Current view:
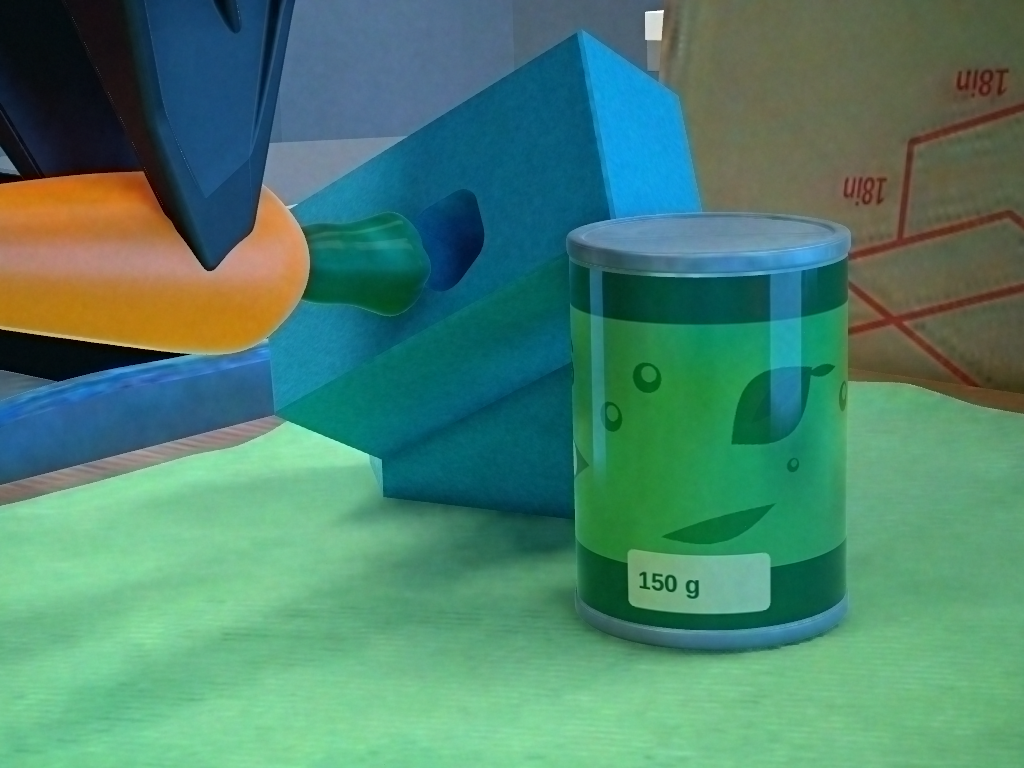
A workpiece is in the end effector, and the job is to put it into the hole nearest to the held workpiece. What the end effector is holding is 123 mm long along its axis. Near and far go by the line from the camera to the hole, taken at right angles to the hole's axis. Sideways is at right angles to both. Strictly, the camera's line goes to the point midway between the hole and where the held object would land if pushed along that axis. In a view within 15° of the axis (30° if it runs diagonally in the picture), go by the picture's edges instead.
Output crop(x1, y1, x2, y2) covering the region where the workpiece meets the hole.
crop(110, 30, 550, 470)
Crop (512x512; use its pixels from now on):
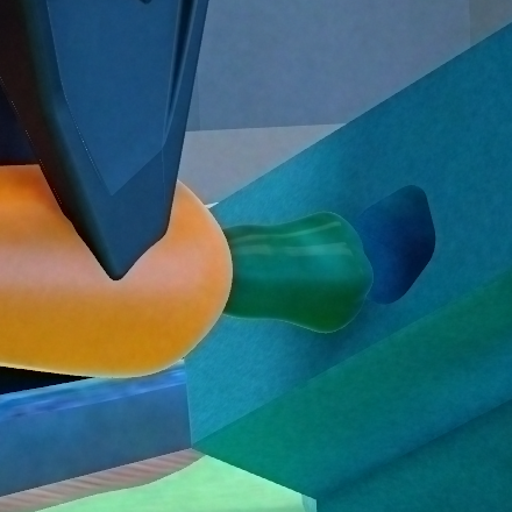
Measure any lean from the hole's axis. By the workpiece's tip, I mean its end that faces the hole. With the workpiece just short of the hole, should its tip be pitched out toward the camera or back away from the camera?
Out toward the camera
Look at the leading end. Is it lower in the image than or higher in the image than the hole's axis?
lower
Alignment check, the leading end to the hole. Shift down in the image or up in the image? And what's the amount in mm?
up, 6.7 mm
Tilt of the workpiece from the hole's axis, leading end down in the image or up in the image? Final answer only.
up
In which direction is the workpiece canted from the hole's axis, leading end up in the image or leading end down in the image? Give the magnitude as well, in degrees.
up, 17 degrees
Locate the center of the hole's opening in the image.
x=390, y=245
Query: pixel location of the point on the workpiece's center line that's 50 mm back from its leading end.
x=96, y=263
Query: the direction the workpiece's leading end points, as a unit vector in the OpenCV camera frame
[0.65, -0.01, 0.76]
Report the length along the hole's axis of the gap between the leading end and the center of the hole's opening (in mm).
4.7 mm
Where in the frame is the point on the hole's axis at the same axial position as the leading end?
x=369, y=234
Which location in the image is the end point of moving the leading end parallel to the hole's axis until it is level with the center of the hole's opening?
x=371, y=285
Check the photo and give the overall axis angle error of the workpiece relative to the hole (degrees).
18 degrees
